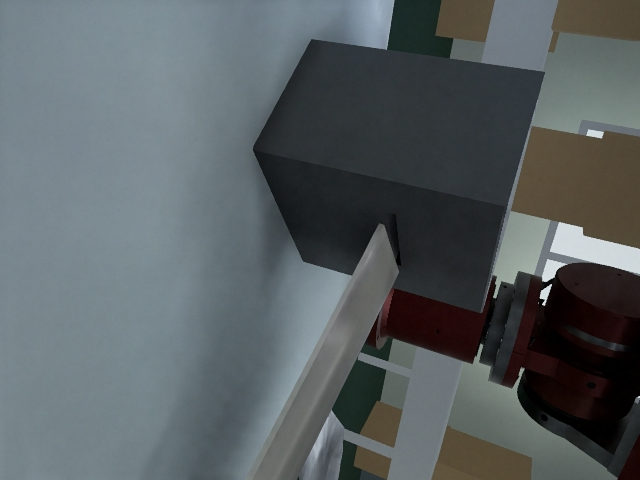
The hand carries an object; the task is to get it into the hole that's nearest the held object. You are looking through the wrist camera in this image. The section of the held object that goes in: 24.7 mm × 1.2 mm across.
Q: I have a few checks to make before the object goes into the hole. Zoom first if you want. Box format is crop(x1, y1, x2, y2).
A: crop(180, 100, 560, 480)
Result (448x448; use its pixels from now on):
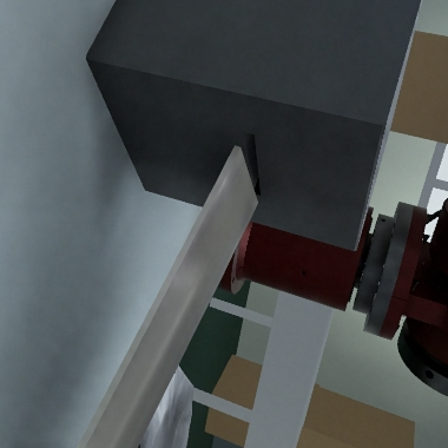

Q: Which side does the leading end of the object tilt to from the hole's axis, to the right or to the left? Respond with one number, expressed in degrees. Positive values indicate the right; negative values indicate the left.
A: 5.5

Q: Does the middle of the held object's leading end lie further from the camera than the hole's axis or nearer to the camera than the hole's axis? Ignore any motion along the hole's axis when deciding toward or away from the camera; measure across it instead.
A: further

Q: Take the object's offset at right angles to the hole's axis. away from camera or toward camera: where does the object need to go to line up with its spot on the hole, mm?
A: toward camera, 1.8 mm

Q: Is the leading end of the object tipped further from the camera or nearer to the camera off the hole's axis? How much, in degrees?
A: nearer, 0.8°

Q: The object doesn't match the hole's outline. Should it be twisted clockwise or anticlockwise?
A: clockwise

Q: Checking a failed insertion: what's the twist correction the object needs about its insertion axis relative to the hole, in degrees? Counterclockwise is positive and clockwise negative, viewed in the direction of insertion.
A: -4.1°

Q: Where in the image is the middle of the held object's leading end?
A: [248, 174]

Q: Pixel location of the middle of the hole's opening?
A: [253, 166]

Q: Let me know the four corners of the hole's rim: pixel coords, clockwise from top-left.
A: [244, 132], [254, 134], [260, 195], [252, 193]

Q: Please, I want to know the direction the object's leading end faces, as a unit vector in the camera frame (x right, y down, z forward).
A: [0.46, -0.81, 0.37]

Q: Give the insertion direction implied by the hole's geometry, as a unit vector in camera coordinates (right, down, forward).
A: [0.37, -0.84, 0.39]

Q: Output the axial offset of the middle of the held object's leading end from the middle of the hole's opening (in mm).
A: 1.1 mm

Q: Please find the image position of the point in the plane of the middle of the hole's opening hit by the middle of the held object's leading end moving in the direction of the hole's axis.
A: [250, 169]

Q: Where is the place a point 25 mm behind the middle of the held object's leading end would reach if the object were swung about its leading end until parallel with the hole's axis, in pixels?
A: [206, 287]

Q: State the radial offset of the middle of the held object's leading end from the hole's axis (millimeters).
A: 1.8 mm

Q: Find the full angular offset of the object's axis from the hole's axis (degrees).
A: 5.6°
